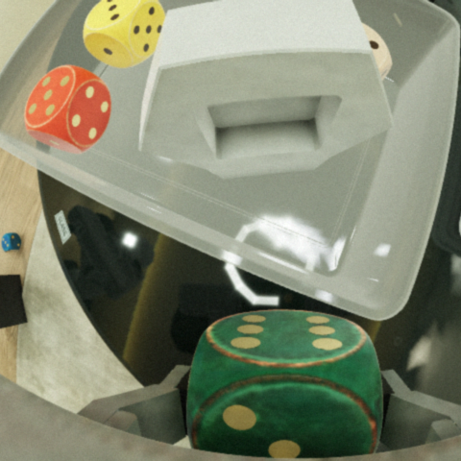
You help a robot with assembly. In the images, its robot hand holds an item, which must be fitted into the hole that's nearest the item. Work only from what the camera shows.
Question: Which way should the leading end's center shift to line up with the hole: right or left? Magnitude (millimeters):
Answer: right, 1.3 mm
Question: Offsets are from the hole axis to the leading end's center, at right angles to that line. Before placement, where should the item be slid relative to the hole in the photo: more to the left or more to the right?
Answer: It should be slid more to the right.
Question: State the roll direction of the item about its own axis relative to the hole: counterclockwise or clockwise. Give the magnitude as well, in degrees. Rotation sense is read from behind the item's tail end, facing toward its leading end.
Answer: counterclockwise, 3°
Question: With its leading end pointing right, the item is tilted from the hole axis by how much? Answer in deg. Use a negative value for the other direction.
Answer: 7
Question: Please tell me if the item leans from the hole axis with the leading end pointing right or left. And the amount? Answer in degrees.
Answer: right, 7°
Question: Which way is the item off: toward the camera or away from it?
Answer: Toward the camera, 25.8 mm.
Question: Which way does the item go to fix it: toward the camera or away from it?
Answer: Away from the camera, 25.8 mm.
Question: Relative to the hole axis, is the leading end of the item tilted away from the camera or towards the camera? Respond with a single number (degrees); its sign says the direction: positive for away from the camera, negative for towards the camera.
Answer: -5
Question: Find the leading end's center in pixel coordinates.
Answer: (286, 330)
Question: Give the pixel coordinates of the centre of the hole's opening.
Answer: (268, 132)
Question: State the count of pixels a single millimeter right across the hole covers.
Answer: 2.4
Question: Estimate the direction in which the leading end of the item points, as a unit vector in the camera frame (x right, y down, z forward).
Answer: [0.02, -1.00, 0.01]
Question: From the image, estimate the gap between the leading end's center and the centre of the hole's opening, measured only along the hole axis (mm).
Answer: 73.5 mm
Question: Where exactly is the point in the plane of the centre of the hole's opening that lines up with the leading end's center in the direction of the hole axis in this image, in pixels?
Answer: (261, 99)
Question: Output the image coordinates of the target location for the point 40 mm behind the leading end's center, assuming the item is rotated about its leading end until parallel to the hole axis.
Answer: (298, 437)
